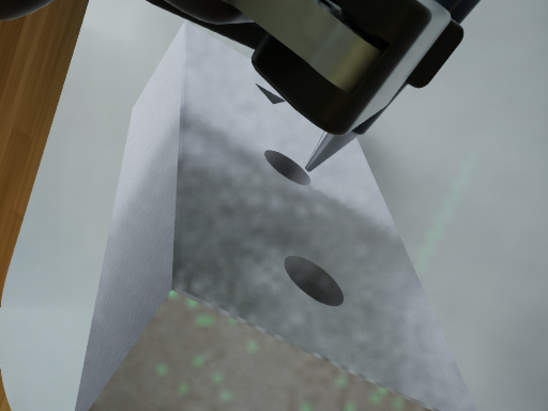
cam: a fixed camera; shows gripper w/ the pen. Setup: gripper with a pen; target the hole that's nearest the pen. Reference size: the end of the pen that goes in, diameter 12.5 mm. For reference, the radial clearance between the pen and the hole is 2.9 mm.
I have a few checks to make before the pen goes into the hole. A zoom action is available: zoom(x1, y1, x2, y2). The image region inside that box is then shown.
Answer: zoom(230, 110, 360, 240)
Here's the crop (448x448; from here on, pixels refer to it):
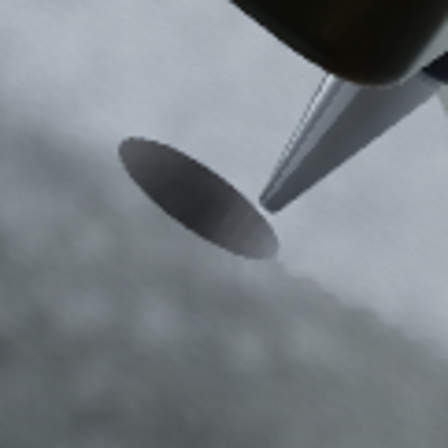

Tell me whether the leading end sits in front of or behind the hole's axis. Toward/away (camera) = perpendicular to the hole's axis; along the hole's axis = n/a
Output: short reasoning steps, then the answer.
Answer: Leading end at (265, 208), hole at (199, 198)
Gap along the axis ≈ 4.2 mm
Pushed straight in, it lands at (239, 243)
Its miss has a component of 13.8 px toward the viewer
Scale that way ≈ 3.43 px/mm
Offset = 13.8 / 3.43 = 4.0 mm
Final answer: In front

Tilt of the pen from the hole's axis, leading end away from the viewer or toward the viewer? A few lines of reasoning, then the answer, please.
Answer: Leading end at (265, 208)
10 mm back along its center line: (335, 127)
If it were straight, that would be at (326, 123)
The difference has a component of 3.0 px away from the viewer
At about 2.98 px/mm, that's 3.0 / 2.98 = 1.0 mm
Its tail end leans asin(1.0 / 10) = 6° that way, so its leading end points toward the viewer
Final answer: Toward

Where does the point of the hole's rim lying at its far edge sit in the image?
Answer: (217, 174)
